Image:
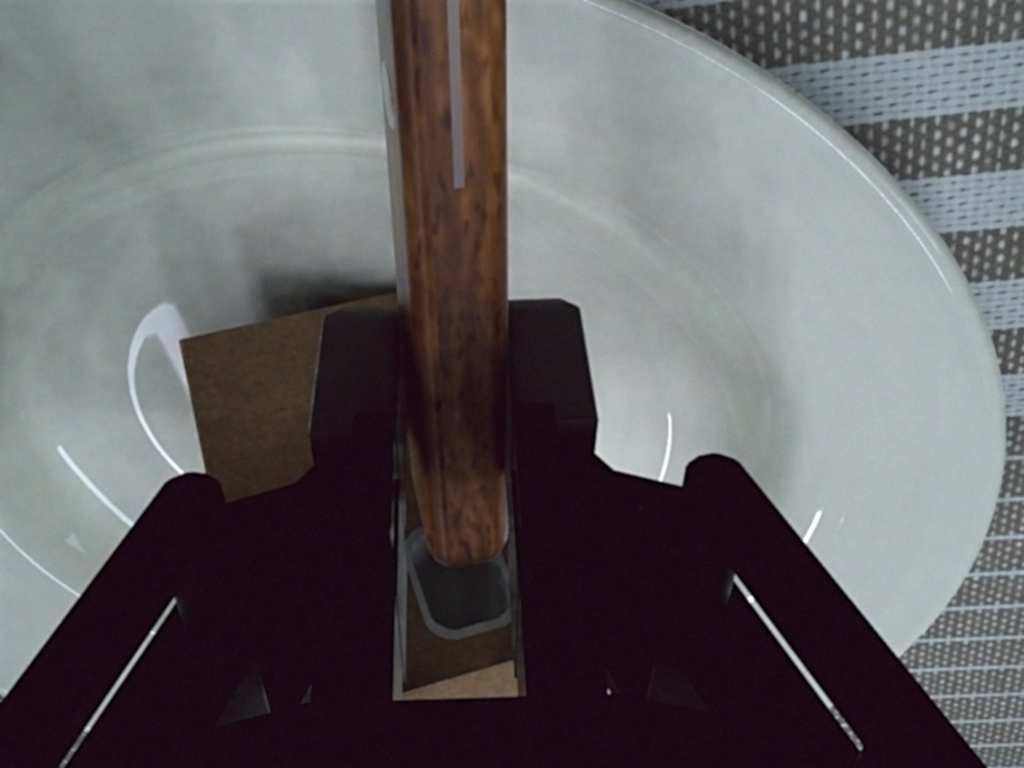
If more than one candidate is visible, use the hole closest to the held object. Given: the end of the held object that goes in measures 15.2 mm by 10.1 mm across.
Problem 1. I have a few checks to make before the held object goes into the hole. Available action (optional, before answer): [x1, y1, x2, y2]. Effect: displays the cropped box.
[190, 138, 820, 768]
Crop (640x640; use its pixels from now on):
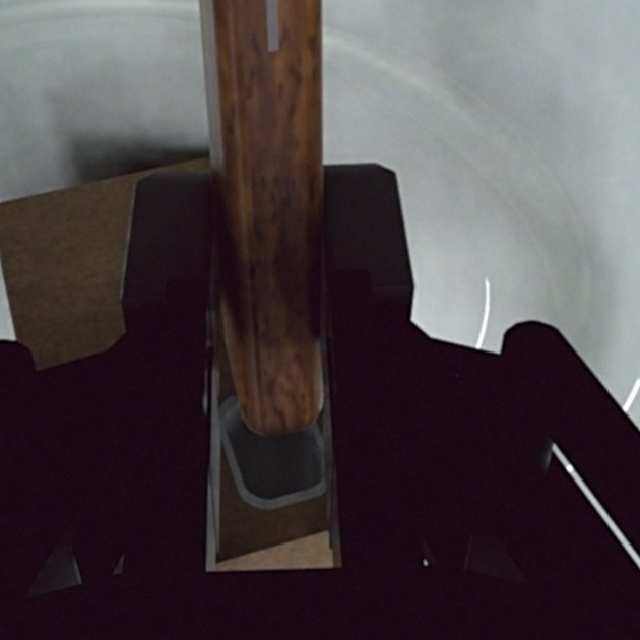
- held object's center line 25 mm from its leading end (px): x=269, y=256
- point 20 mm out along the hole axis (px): x=269, y=348

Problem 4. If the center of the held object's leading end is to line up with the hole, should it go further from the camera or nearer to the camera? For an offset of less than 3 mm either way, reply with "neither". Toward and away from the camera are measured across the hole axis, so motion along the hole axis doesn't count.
neither

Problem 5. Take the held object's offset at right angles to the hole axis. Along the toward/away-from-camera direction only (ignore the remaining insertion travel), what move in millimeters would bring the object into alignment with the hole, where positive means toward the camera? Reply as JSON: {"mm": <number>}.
{"mm": -2}
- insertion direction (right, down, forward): [0.00, 0.69, 0.72]
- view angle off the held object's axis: 37°
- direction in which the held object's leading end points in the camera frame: [-0.01, 0.69, 0.73]
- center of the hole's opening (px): x=274, y=444
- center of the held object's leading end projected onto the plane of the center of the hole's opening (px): x=277, y=456

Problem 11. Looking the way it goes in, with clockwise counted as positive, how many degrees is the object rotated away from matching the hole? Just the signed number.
+5

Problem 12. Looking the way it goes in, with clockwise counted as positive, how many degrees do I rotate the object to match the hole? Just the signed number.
-5
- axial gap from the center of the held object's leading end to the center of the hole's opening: 13 mm
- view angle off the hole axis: 35°

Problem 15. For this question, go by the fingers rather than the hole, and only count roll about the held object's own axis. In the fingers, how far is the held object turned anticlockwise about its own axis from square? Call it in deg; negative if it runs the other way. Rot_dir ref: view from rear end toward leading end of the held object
+10

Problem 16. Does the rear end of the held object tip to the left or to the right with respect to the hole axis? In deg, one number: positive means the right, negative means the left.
0
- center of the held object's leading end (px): x=274, y=394

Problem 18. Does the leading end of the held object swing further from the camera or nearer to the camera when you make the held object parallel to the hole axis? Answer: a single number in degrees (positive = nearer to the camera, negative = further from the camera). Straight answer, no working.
0
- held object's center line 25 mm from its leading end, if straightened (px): x=268, y=254
